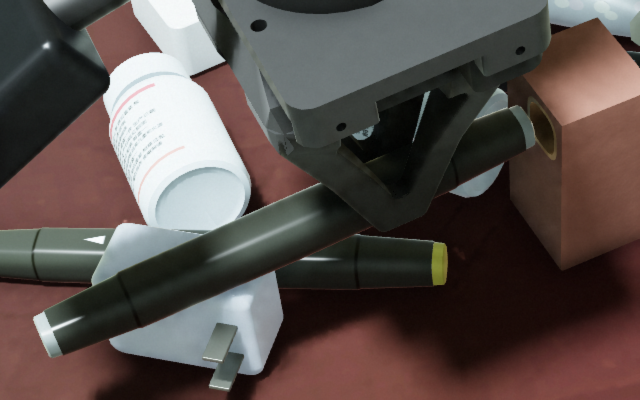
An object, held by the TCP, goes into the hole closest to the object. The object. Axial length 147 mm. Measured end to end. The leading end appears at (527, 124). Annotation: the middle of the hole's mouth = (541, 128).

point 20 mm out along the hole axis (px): (478, 153)
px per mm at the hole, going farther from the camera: 1.2
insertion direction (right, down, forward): [0.91, -0.36, 0.21]
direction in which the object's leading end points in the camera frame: [0.91, -0.40, 0.14]
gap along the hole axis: 3 mm
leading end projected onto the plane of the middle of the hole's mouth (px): (536, 120)
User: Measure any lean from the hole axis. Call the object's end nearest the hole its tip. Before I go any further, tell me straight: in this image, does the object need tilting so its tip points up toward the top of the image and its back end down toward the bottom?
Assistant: No
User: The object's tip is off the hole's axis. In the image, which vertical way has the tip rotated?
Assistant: Up
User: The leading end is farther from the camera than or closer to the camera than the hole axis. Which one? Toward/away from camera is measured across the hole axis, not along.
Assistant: farther
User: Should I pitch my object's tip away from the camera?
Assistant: Yes.
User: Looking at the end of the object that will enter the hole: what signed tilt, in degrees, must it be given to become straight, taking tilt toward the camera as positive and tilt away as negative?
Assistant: -4°
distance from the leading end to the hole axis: 3 mm
